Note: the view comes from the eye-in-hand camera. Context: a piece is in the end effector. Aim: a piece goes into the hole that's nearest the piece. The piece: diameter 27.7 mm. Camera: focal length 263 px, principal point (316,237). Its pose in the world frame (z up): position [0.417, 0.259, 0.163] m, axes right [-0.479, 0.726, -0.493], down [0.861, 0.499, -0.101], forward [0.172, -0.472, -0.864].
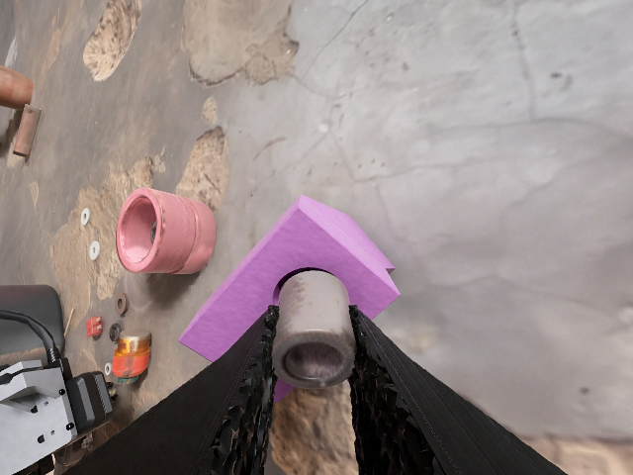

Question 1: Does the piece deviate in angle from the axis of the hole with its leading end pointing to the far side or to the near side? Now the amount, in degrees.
Near side, 9.4°
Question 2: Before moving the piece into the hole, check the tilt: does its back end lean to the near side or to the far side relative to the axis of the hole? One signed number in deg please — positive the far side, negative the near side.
9.4
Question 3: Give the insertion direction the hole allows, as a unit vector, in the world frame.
[-0.11, -0.62, -0.78]
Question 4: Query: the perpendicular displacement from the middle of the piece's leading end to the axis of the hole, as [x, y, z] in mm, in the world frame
[5.4, 0.5, -1.1]
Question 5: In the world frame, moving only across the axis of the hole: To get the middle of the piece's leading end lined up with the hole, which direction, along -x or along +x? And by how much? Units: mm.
+x, 5 mm
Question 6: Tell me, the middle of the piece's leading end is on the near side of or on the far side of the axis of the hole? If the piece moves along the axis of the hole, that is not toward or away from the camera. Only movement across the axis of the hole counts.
Near side
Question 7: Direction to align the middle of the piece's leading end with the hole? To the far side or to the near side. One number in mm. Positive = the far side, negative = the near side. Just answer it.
5
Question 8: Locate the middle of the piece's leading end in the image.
(313,297)
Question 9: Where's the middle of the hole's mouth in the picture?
(309,301)
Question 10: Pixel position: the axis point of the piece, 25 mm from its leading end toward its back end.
(314,351)
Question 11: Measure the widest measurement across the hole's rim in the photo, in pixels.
74 px
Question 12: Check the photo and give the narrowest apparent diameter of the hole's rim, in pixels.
64 px
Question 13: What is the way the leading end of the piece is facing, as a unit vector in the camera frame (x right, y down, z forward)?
[-0.01, -0.48, 0.88]
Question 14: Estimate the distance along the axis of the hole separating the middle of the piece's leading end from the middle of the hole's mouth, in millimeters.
6 mm
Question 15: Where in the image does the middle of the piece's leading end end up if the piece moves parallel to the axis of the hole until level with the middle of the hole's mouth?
(313,290)
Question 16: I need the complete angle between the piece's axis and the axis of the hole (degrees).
9.4°
